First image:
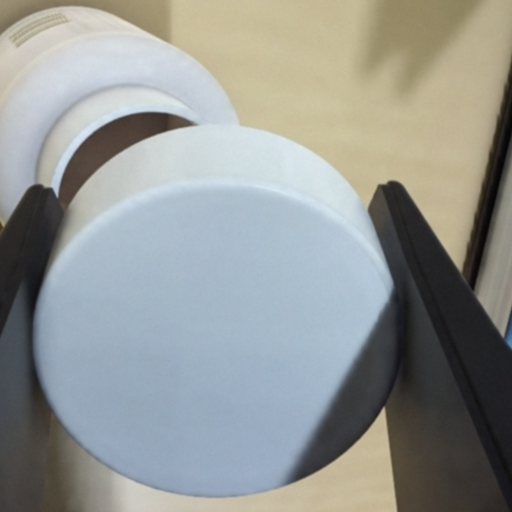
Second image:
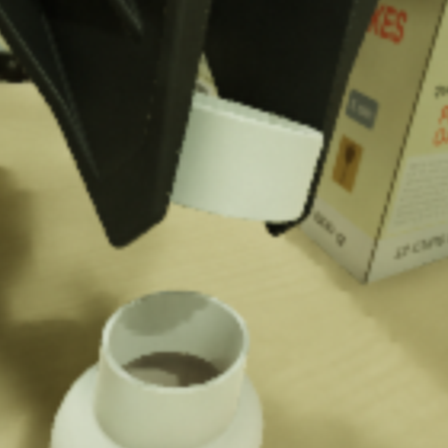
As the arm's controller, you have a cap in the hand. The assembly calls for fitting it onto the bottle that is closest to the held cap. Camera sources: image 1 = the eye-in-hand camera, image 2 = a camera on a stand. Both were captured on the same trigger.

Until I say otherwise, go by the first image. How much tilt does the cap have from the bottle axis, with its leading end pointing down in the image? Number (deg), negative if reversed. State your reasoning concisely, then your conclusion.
Leading end at [217, 282]
10 mm back along its center line: [218, 318]
If it were straight, that would be at [239, 309]
The difference has a component of 7.7 px down in the image
At about 7.36 px/mm, that's 7.7 / 7.36 = 1.0 mm
Its tail end leans asin(1.0 / 10) = 6° that way, so its leading end points up in the image
Answer: -6
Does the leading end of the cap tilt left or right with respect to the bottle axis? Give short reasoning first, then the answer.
Leading end at [217, 282]
10 mm back along its center line: [218, 318]
If it were straight, that would be at [239, 309]
The difference has a component of 20.7 px left
At about 7.69 px/mm, that's 20.7 / 7.69 = 2.7 mm
Its tail end leans asin(2.7 / 10) = 16° that way, so its leading end points right
Answer: Right
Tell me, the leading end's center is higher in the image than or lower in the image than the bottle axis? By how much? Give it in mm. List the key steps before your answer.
Leading end at [217, 282], bottle at [149, 202]
Gap along the axis ≈ 39.7 mm
Pushed straight on, it lands at [152, 202]
Its miss has a component of 0.5 px down in the image
Scale that way ≈ 5.63 px/mm
Offset = 0.5 / 5.63 = 0.1 mm
Answer: 0.1 mm lower
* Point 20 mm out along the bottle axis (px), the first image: [178, 237]
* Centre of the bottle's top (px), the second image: [179, 334]
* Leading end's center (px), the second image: [203, 186]
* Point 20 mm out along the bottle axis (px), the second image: [192, 263]
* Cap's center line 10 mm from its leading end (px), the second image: [217, 142]
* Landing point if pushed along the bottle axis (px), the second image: [177, 335]
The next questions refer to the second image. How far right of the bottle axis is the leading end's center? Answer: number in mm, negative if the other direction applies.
-0.4
